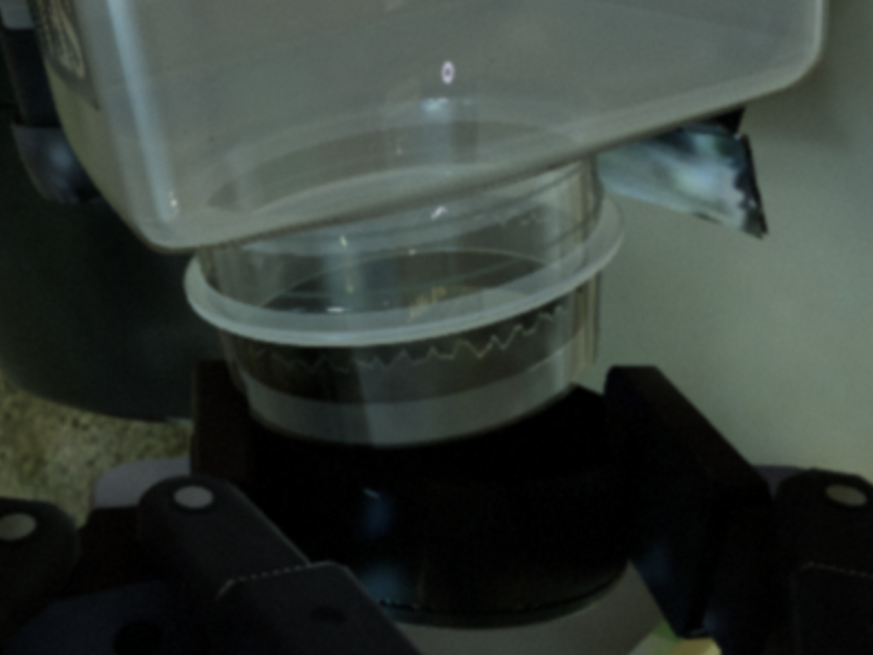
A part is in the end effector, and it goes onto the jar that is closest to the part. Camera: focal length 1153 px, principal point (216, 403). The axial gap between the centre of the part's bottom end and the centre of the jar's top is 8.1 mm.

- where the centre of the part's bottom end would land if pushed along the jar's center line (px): (430, 357)
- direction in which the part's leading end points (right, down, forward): [0.02, -0.95, -0.32]
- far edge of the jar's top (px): (402, 286)
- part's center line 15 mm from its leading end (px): (428, 509)
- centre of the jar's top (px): (410, 355)
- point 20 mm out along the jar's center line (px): (427, 479)
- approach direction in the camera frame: [-0.20, -0.87, -0.45]
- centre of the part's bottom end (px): (437, 409)
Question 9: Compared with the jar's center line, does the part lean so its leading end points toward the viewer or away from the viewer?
away
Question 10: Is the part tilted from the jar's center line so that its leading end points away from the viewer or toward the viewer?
away
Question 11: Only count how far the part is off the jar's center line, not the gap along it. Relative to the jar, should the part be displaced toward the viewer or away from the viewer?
Away from the viewer
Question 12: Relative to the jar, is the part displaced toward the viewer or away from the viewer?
Toward the viewer
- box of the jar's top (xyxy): [236, 282, 597, 449]
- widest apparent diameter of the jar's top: 366 px
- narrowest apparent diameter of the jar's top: 160 px
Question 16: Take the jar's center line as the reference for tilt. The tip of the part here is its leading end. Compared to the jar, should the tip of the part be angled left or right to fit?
Left.
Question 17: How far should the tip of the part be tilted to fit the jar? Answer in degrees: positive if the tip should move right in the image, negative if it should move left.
-11.6°
